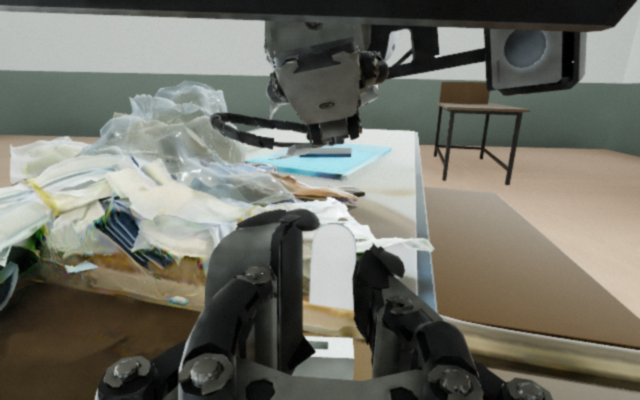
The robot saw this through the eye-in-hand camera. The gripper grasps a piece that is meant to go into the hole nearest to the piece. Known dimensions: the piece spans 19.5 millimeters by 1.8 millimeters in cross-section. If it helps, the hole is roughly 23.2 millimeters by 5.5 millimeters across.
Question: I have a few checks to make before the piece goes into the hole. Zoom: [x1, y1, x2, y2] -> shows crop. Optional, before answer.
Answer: [230, 170, 460, 400]
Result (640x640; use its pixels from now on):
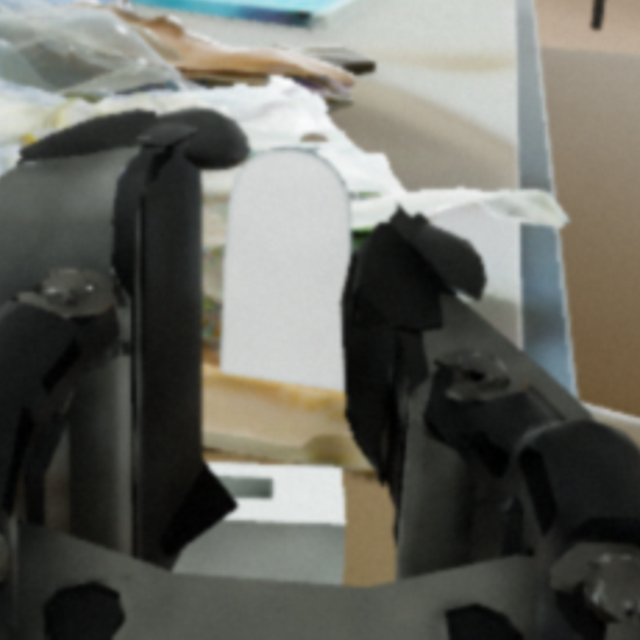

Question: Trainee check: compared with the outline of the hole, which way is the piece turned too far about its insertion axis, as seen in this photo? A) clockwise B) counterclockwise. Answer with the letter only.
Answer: A

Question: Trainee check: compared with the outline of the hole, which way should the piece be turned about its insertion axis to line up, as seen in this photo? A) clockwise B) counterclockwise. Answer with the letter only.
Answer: B

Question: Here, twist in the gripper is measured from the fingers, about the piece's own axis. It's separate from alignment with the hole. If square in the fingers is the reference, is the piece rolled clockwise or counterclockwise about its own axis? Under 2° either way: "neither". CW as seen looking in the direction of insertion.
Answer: Clockwise

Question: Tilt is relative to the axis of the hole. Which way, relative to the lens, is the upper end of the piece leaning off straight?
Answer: Away from the lens

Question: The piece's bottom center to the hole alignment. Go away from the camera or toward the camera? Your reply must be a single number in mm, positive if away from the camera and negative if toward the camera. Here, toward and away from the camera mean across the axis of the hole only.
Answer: 9.1
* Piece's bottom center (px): (283, 380)
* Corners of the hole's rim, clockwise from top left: (137, 472), (273, 477), (273, 499), (133, 494)
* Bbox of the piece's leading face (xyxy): [219, 368, 347, 393]
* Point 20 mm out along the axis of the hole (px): (205, 382)
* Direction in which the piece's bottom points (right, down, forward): [-0.03, 0.97, 0.25]
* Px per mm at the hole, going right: 6.0
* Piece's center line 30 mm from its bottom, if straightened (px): (289, 198)
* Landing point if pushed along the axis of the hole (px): (278, 526)
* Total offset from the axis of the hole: 15.2 mm
